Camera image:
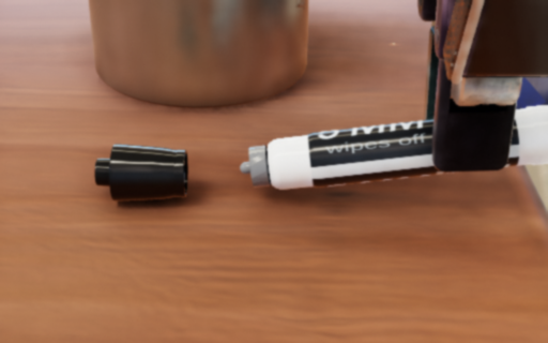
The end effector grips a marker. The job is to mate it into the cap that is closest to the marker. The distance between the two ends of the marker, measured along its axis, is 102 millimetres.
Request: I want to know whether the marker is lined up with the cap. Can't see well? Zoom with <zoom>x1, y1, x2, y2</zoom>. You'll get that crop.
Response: <zoom>150, 40, 400, 290</zoom>
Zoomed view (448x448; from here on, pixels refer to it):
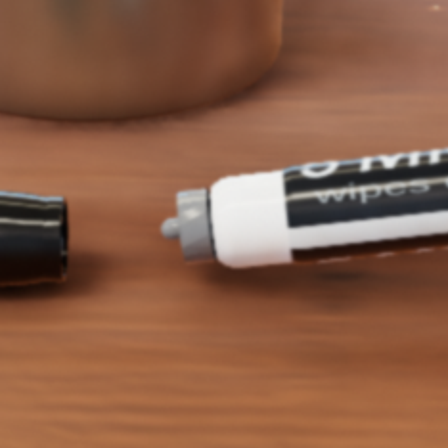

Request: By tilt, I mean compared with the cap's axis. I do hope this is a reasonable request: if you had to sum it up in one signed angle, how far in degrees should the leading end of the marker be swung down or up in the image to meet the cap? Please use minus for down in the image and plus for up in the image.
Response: +7°

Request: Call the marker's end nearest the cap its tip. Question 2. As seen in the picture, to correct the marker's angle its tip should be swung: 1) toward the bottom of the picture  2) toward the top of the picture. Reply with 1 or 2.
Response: 2

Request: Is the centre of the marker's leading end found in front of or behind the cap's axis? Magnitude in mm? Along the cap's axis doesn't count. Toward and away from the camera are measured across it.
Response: Hard to tell from this view: somewhere between 8 mm in front and 10 mm behind. A closer look or another angle would help.

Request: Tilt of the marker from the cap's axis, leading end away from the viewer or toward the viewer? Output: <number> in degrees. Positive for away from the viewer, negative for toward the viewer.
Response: 6

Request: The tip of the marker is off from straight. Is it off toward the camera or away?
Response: away

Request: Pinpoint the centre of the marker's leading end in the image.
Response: (161, 230)

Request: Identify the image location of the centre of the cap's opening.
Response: (64, 239)

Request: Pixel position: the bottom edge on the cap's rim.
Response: (64, 278)

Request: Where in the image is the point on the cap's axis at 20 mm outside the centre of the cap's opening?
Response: (175, 241)

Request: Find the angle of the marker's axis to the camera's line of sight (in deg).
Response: 83

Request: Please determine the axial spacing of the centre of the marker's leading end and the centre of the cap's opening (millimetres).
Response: 17

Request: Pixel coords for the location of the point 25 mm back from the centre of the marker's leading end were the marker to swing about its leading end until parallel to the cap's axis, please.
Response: (300, 232)
